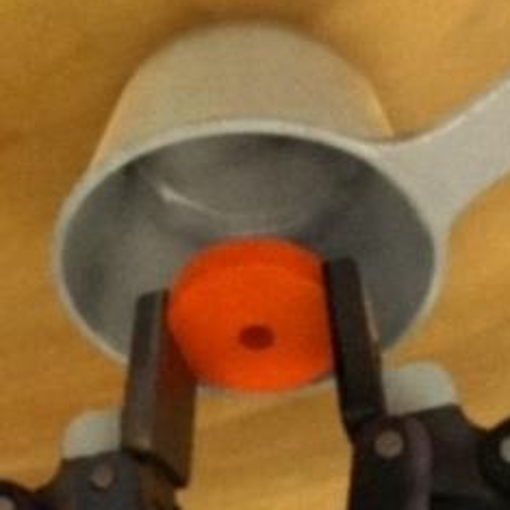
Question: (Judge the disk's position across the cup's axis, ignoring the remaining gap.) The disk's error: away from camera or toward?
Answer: Away from the camera.
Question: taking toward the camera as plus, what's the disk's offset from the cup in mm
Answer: -1.1 mm
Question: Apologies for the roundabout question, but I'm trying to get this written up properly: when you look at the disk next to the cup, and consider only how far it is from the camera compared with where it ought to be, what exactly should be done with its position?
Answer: Move it closer to the camera
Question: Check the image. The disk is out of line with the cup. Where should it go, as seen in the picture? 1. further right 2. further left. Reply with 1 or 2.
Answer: 2
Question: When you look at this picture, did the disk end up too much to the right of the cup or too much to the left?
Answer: right
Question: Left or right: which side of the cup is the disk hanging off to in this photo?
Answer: right
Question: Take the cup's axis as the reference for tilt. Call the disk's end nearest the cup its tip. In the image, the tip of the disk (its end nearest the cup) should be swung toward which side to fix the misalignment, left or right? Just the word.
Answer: left
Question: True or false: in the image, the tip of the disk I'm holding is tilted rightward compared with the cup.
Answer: True
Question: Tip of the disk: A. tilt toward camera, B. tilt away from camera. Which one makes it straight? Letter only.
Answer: A
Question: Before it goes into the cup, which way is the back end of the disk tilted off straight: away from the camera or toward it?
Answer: The back end is tilted 6° toward the camera.
